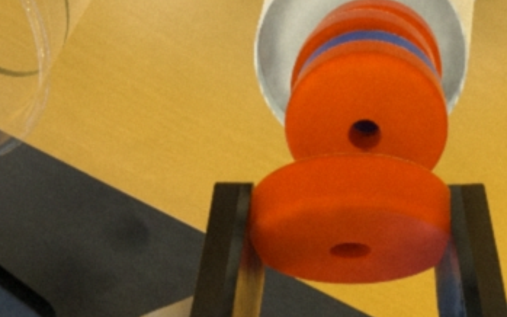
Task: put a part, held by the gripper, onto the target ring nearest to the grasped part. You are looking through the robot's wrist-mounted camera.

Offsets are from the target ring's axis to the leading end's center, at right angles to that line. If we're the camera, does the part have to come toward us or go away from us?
away from us

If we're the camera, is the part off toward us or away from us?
toward us

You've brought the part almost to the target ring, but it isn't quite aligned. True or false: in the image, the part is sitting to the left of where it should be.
True

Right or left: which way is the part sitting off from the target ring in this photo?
left

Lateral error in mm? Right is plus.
-1.3 mm

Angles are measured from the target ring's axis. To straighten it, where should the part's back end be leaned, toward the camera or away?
It should be leaned toward the camera.

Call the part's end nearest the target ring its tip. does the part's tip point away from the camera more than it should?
no

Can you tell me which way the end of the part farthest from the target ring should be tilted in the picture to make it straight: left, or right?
Left
